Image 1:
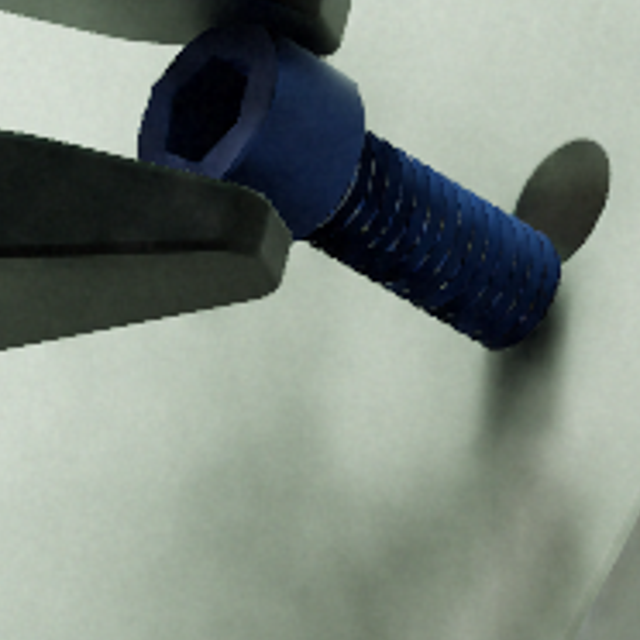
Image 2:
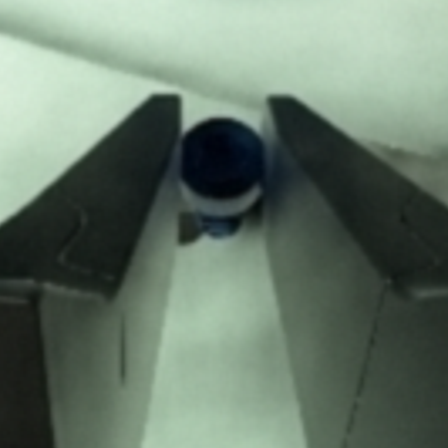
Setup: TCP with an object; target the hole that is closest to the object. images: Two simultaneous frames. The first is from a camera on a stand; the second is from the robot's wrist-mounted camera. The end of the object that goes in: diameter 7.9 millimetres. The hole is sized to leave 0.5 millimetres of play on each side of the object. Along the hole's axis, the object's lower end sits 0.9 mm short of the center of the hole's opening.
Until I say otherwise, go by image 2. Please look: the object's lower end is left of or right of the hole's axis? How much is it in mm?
Right, 6 mm
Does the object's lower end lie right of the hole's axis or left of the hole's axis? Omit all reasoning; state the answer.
Right
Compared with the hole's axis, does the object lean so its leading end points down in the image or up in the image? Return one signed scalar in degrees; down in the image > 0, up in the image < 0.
4
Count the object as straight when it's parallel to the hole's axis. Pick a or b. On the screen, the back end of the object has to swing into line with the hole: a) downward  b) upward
a
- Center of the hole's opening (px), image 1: [558, 205]
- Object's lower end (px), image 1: [520, 294]
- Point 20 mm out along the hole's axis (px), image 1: [321, 73]
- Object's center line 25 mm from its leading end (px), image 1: [238, 128]
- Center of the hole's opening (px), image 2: [182, 218]
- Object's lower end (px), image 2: [220, 216]
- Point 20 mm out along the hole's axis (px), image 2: [176, 188]
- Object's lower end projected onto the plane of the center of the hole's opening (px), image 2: [220, 217]
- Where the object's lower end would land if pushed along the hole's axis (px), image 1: [531, 300]
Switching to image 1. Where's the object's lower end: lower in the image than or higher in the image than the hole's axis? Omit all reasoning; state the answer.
Lower
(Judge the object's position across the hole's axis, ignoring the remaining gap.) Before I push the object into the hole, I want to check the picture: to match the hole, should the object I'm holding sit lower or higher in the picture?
higher
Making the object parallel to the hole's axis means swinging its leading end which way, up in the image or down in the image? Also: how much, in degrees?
Up, 1 degree
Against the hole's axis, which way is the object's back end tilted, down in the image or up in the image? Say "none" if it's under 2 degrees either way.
none
